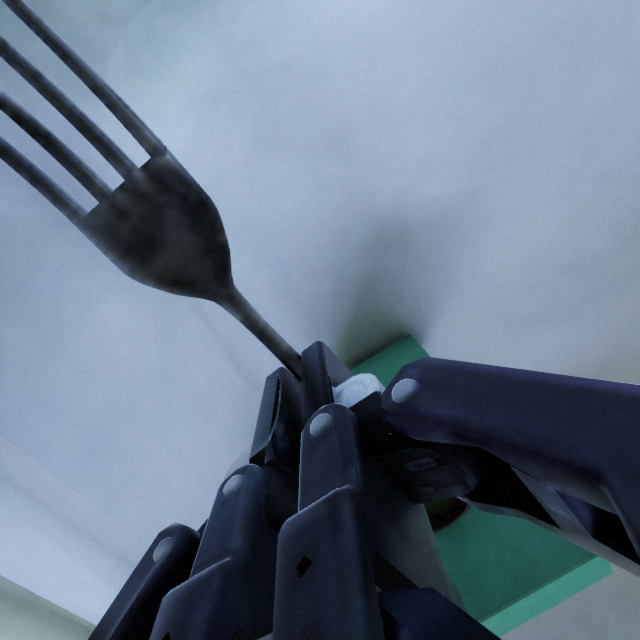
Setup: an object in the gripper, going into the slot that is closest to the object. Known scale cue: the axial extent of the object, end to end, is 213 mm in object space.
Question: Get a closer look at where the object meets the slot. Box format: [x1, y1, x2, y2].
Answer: [380, 430, 510, 560]
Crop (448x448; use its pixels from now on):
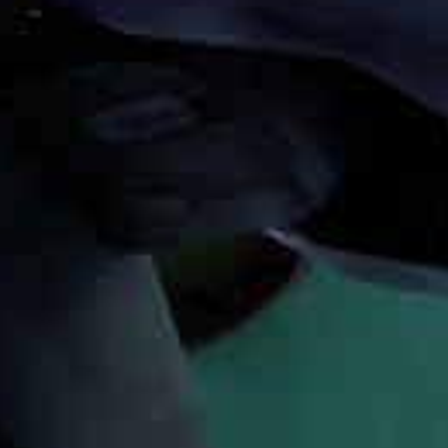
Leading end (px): [228, 277]
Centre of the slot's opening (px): [213, 300]
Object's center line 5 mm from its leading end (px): [210, 259]

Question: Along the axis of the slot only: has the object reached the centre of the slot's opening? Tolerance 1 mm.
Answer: Yes
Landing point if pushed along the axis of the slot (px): [231, 280]
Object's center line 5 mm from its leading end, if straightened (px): [215, 258]

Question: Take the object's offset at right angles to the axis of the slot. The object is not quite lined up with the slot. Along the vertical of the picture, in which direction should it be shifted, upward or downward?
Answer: Downward
